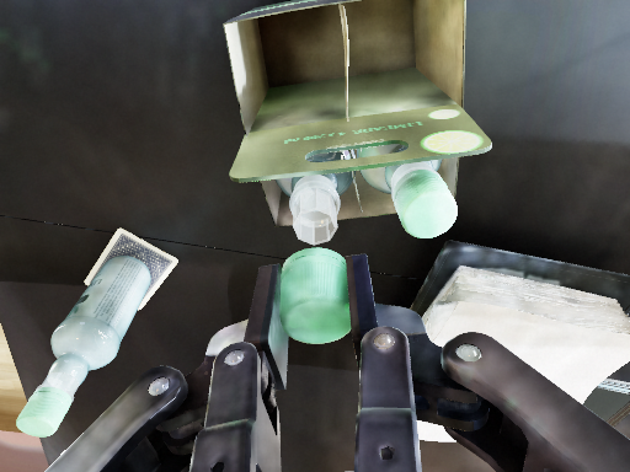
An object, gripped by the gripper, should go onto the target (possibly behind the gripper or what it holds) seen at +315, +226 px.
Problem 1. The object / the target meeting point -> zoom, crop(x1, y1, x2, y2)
crop(220, 120, 460, 360)
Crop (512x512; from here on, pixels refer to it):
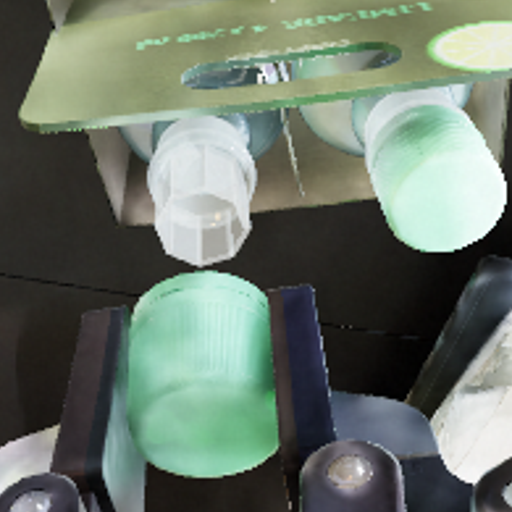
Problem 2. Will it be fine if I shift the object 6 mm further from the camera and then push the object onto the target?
No. Swing the object's tail end 6 degrees nearer to the camera, pivoting on its leading end. Then make that move, and slide it straight on.
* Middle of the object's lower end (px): [203, 325]
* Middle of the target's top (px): [202, 227]
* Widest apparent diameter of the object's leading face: 145 px
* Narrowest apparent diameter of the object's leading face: 102 px
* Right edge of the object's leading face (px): [276, 323]
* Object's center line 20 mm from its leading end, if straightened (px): [204, 408]
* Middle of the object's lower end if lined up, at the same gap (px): [204, 350]
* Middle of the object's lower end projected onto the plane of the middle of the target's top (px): [201, 204]
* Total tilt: 6 degrees
